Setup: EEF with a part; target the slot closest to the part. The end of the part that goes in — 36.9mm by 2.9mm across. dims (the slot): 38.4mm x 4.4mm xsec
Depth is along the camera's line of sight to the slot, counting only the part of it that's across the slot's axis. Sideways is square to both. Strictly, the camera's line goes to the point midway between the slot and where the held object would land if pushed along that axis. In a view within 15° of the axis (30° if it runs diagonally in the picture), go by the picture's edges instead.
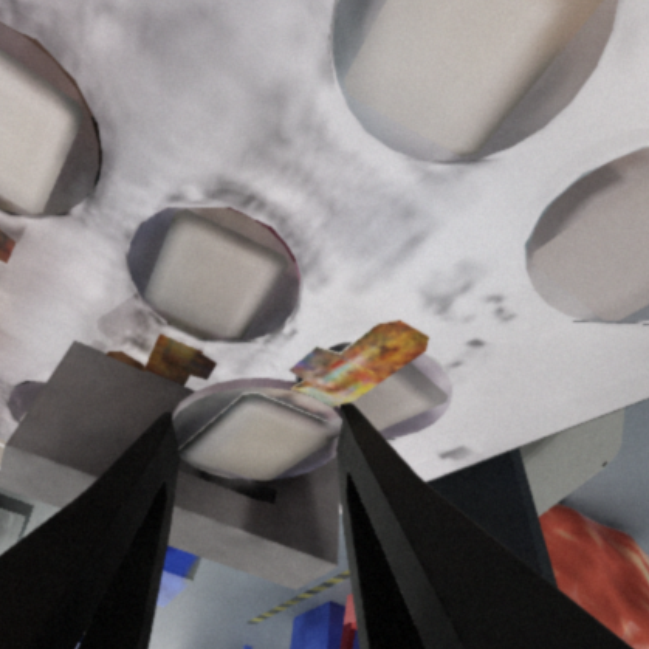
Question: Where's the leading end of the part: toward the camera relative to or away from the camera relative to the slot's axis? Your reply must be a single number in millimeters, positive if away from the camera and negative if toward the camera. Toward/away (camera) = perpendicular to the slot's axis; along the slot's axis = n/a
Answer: 0

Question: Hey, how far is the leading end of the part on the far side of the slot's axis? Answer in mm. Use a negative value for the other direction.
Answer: 0

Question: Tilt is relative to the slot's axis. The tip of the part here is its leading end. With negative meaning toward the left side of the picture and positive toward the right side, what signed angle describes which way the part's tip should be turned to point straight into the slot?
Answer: +7°

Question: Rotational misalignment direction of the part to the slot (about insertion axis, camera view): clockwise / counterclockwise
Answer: counterclockwise

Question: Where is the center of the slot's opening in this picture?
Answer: [211, 473]

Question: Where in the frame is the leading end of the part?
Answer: [214, 470]

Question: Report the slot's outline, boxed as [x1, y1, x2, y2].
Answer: [141, 440, 276, 503]

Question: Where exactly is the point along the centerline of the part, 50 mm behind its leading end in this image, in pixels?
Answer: [337, 377]

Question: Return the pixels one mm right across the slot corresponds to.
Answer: 3.9

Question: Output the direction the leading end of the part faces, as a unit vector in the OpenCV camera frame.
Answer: [-0.58, 0.60, 0.55]

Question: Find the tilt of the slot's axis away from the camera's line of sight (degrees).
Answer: 30 deg

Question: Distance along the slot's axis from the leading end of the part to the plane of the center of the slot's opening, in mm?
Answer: 2 mm

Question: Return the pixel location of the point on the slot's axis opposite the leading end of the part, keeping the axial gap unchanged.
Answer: [214, 470]

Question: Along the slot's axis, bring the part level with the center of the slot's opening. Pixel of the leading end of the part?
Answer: [211, 473]
